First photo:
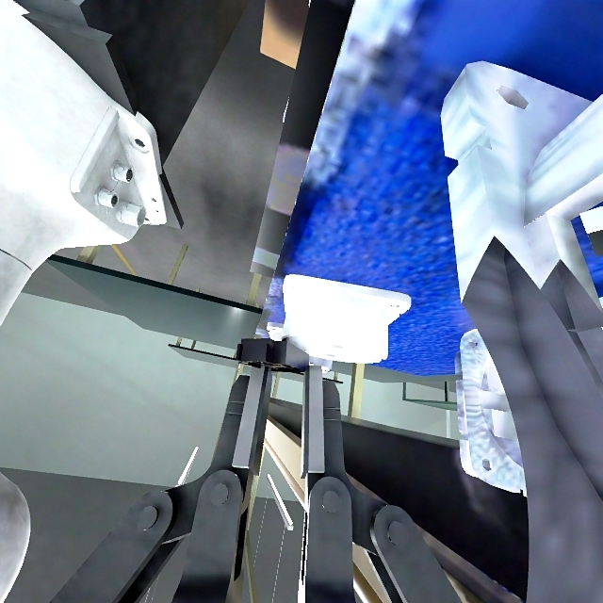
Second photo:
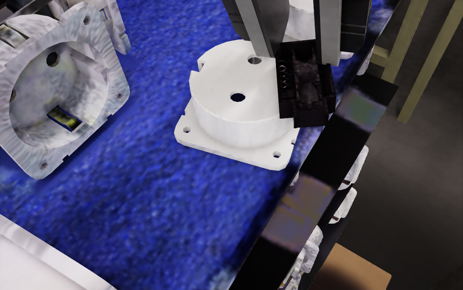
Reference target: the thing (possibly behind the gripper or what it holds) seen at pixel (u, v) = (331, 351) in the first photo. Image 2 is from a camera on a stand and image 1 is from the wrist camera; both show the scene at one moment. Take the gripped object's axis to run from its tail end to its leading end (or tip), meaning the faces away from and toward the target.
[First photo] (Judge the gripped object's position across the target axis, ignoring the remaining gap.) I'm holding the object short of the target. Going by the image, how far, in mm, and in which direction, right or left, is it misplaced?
21.2 mm, left
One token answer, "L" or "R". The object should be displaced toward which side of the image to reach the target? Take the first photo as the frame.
R
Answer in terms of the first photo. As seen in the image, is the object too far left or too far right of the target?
Too far left
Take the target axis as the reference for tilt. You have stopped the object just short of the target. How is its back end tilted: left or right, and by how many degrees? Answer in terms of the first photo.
Right, 7°
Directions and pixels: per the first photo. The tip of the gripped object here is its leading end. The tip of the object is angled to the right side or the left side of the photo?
It is angled to the left side.
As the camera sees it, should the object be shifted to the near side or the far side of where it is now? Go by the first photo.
the far side
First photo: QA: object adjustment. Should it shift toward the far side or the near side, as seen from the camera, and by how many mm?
Far side, 2.7 mm
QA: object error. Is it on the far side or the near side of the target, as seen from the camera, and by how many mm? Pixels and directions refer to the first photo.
Near side, 2.7 mm
